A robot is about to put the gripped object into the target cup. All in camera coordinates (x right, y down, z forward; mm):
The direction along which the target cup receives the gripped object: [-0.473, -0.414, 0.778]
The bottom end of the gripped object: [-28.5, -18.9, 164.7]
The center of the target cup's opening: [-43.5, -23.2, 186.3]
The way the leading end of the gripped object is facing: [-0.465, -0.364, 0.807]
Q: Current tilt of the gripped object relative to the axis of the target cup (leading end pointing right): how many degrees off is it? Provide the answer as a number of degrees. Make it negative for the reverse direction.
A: 0

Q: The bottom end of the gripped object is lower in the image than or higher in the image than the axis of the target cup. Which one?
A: Higher

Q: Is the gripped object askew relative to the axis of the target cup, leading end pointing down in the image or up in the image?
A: Down

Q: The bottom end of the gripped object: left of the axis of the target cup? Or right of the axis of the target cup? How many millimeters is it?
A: Right, 3.2 mm
